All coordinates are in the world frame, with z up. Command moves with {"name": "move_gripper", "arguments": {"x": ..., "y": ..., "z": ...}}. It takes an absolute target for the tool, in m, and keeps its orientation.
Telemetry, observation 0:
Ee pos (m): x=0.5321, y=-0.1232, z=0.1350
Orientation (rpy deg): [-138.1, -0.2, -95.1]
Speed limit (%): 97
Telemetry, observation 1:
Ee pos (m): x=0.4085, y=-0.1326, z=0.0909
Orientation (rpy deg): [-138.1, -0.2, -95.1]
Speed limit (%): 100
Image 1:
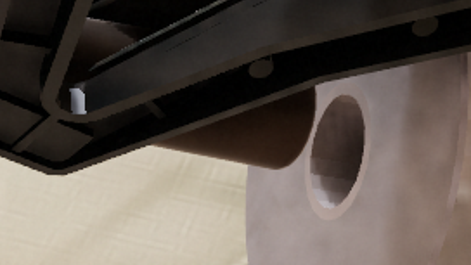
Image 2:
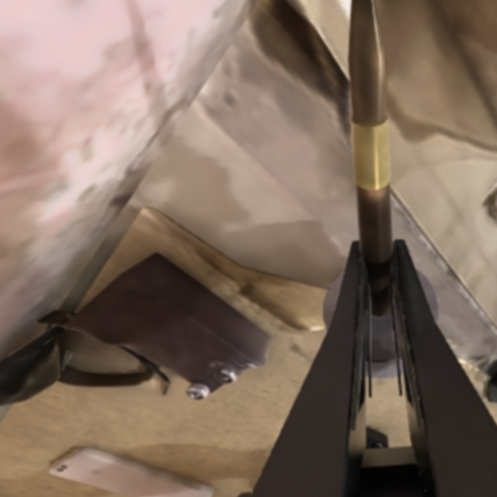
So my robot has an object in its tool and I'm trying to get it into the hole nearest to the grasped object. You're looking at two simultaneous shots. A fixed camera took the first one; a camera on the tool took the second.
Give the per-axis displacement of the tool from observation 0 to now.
x=-0.1236, y=-0.0094, z=-0.0441
